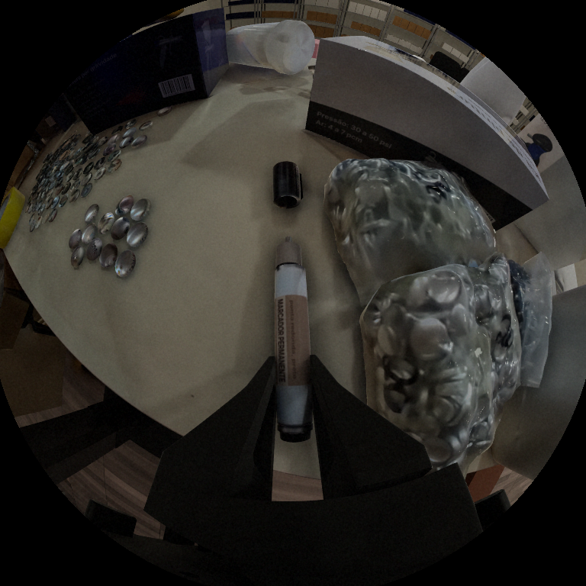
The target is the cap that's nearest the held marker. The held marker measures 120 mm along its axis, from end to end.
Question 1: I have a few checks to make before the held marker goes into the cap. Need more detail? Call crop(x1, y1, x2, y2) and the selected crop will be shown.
crop(220, 180, 350, 310)
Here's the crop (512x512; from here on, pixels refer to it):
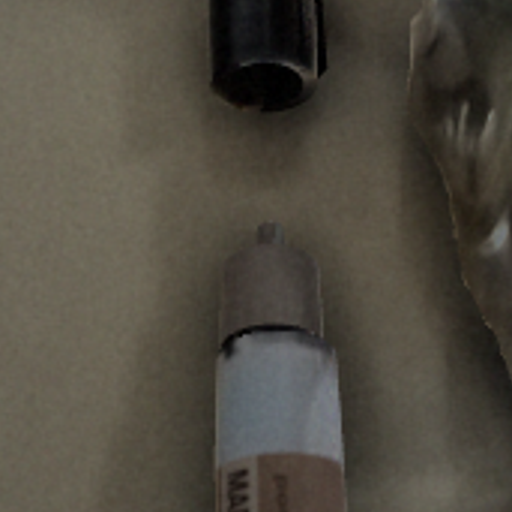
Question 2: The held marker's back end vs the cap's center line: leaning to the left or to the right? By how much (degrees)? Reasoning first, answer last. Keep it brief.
Leading end at [269, 223]
30 mm back along its center line: [273, 388]
If it were straight, that would be at [274, 399]
The difference has a component of 0.4 px to the left
At about 6.56 px/mm, that's 0.4 / 6.56 = 0.1 mm
Its back end leans asin(0.1 / 30) = 0° that way
Answer: 0°
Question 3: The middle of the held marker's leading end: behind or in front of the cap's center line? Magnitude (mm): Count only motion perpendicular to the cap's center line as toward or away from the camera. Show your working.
Leading end at [269, 223], cap at [264, 85]
Gap along the axis ≈ 26.2 mm
Pushed straight in, it lands at [265, 93]
Its miss has a component of 8.5 px away from the viewer
Scale that way ≈ 3.14 px/mm
Offset = 8.5 / 3.14 = 2.7 mm
Answer: Behind, 2.7 mm
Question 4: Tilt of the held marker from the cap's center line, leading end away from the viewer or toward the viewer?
Away
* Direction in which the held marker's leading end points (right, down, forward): [-0.03, -0.94, 0.35]
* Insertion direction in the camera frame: [-0.03, -0.98, 0.18]
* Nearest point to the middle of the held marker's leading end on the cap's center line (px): [267, 216]
